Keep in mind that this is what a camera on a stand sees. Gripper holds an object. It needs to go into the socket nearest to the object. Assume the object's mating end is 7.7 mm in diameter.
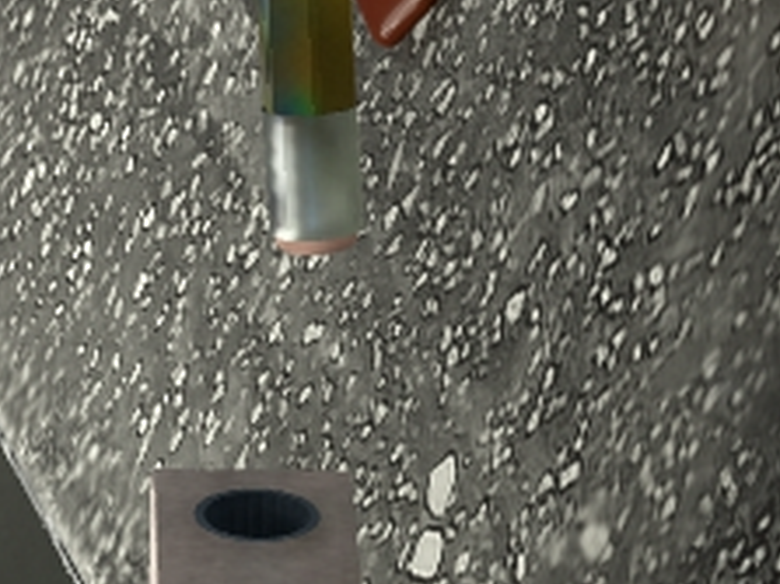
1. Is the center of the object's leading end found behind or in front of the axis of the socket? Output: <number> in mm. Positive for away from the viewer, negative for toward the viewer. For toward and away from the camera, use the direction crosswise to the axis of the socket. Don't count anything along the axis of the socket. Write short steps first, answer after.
Leading end at (318, 249), socket at (257, 515)
Gap along the axis ≈ 22.7 mm
Pushed straight in, it lands at (308, 509)
Its miss has a component of 7.8 px away from the viewer
Scale that way ≈ 5.27 px/mm
Offset = 7.8 / 5.27 = 1.5 mm
Final answer: 1.5
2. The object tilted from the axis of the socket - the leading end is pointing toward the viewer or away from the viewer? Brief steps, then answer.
Leading end at (318, 249)
10 mm back along its center line: (311, 125)
If it were straight, that would be at (322, 131)
The difference has a component of 7.5 px away from the viewer
At about 4.74 px/mm, that's 7.5 / 4.74 = 1.6 mm
Its rear end leans asin(1.6 / 10) = 9° that way, so its leading end points toward the viewer
Final answer: toward
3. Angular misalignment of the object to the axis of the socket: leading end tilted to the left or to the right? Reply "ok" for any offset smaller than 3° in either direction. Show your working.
Leading end at (318, 249)
10 mm back along its center line: (311, 125)
If it were straight, that would be at (322, 131)
The difference has a component of 10.8 px to the left
At about 12.74 px/mm, that's 10.8 / 12.74 = 0.8 mm
Its rear end leans asin(0.8 / 10) = 5° that way, so its leading end points to the right
Final answer: right
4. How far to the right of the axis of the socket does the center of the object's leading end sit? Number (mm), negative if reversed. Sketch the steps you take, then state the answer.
Leading end at (318, 249), socket at (257, 515)
Gap along the axis ≈ 22.7 mm
Pushed straight in, it lands at (308, 509)
Its miss has a component of 51.5 px to the right
Scale that way ≈ 12.4 px/mm
Offset = 51.5 / 12.4 = 4.2 mm
Final answer: 4.2
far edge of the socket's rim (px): (258, 492)
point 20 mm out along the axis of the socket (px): (264, 286)
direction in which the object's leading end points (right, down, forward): [0.06, 0.95, 0.31]
